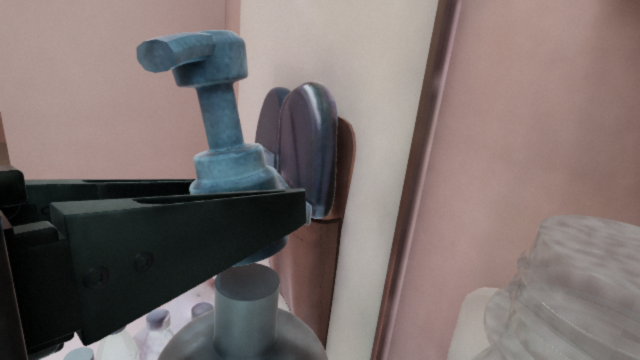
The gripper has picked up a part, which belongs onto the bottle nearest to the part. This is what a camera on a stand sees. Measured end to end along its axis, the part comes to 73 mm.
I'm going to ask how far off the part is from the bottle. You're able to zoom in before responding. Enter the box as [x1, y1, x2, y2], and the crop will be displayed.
[30, 20, 370, 360]
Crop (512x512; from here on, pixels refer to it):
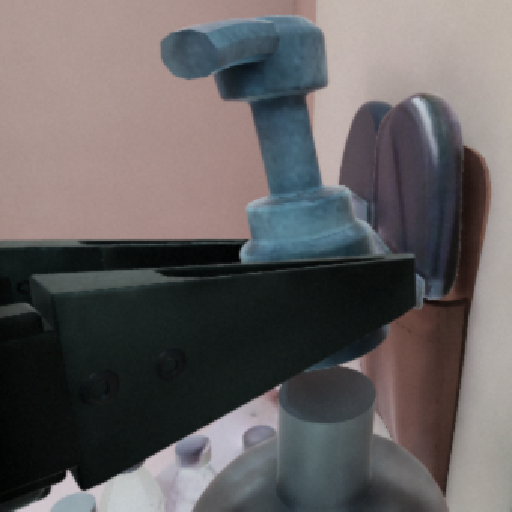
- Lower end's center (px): [328, 342]
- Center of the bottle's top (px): [327, 392]
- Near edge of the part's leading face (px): [325, 370]
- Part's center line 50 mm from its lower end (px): [284, 129]
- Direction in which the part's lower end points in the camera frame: [0.14, 0.96, 0.25]
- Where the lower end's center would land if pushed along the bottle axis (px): [326, 390]
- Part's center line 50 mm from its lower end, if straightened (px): [336, 131]
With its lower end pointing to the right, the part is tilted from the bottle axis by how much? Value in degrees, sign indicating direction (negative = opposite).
12.8
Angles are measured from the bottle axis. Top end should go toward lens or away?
toward
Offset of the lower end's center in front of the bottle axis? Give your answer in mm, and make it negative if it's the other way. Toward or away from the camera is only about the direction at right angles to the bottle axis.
-0.5
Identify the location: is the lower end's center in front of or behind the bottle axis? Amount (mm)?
Behind, 0.5 mm
